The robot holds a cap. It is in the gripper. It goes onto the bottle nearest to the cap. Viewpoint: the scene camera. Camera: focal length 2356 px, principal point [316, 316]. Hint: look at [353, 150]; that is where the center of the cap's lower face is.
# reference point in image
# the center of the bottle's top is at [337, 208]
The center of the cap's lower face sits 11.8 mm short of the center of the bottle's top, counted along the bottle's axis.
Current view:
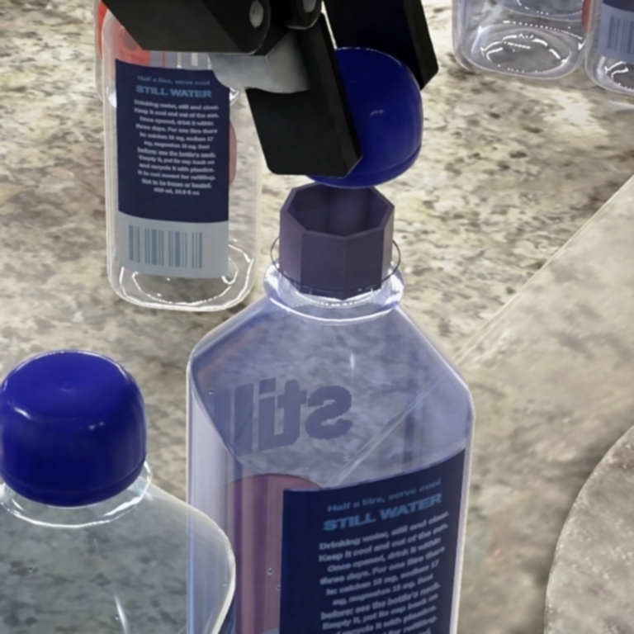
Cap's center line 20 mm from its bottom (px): [352, 78]
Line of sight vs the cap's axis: 54°
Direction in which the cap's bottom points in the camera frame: [0.02, 0.76, 0.65]
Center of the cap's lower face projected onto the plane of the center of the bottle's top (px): [351, 193]

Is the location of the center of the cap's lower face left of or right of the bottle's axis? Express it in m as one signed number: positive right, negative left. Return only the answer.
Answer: 0.0031

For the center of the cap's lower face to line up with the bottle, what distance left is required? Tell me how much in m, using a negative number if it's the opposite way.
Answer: 0.0031

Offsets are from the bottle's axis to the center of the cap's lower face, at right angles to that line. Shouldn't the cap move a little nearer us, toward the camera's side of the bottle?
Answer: Yes

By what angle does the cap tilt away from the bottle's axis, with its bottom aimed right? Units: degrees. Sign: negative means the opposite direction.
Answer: 3

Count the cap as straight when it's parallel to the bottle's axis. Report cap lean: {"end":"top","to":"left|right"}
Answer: {"end":"top","to":"left"}

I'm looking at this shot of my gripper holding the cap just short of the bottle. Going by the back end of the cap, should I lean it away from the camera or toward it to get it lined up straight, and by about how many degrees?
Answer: Away from the camera, 5°

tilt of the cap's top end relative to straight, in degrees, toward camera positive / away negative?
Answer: +5°
